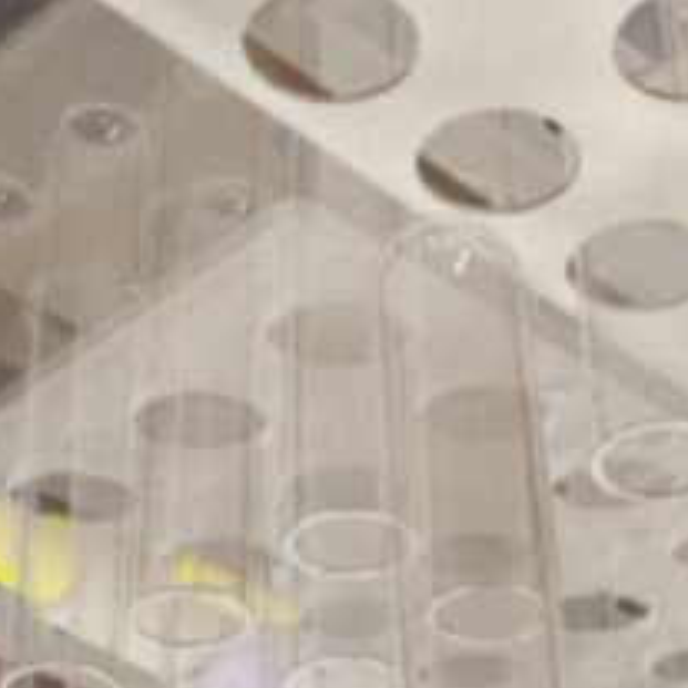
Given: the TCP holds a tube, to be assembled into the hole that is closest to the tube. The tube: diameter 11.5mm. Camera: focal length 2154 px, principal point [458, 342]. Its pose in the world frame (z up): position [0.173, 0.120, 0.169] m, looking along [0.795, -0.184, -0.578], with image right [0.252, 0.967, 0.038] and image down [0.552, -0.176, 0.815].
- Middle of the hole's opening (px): [498, 163]
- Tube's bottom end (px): [440, 231]
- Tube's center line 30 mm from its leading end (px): [472, 588]
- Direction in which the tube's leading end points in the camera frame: [-0.08, -0.81, 0.58]
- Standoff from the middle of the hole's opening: 0.0089 m
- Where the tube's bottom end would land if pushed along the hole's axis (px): [436, 139]
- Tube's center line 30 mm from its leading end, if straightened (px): [455, 589]

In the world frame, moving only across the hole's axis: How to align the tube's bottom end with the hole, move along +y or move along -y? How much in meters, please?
+y, 0.0038 m

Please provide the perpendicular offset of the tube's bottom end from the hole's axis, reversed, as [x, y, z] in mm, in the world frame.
[4.1, 3.8, 0.0]

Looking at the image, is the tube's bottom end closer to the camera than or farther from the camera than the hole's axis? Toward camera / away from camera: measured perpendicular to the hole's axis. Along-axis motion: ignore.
Closer

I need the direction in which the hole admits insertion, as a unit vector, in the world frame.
[0.00, 0.00, -1.00]

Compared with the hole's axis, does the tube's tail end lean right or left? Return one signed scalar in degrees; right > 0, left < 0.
2

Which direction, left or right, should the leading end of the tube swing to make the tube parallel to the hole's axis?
Right

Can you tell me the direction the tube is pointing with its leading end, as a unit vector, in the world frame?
[-0.01, -0.04, -1.00]
